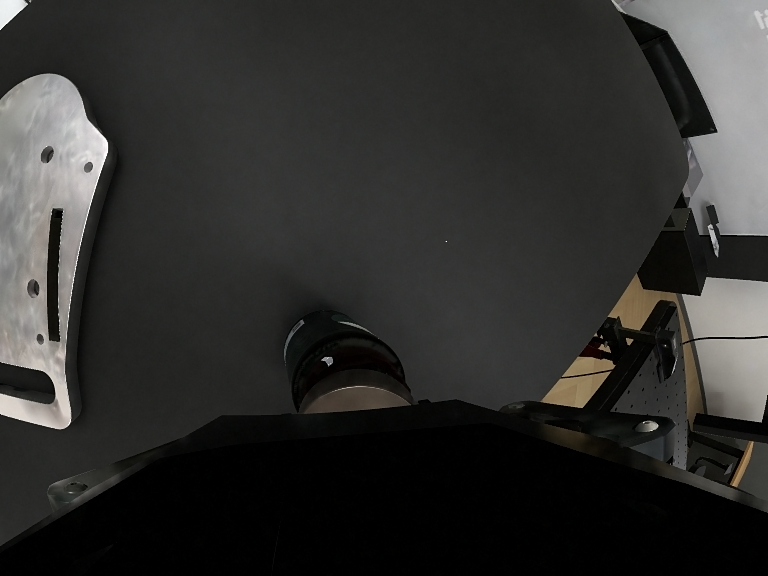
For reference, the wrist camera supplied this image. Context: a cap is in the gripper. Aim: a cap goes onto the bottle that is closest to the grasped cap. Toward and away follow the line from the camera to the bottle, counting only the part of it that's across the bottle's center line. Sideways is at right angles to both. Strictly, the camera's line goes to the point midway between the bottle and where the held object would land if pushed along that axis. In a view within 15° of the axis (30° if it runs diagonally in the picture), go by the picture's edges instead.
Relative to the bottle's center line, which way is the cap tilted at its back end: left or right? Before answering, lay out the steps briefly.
Leading end at [358, 424]
10 mm back along its center line: [359, 435]
If it were straight, that would be at [364, 434]
The difference has a component of 5.0 px left
At about 2.35 px/mm, that's 5.0 / 2.35 = 2.1 mm
Its back end leans asin(2.1 / 10) = 12° that way, so its leading end points right
Answer: left
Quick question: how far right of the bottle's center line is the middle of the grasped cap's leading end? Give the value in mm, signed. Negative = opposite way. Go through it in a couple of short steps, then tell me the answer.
Leading end at [358, 424], bottle at [364, 410]
Gap along the axis ≈ 7.9 mm
Pushed straight on, it lands at [354, 416]
Its miss has a component of 12.3 px left
Scale that way ≈ 2.12 px/mm
Offset = 12.3 / 2.12 = 5.8 mm
Answer: -5.8
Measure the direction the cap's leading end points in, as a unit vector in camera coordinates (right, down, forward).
[-0.11, -0.13, 0.99]
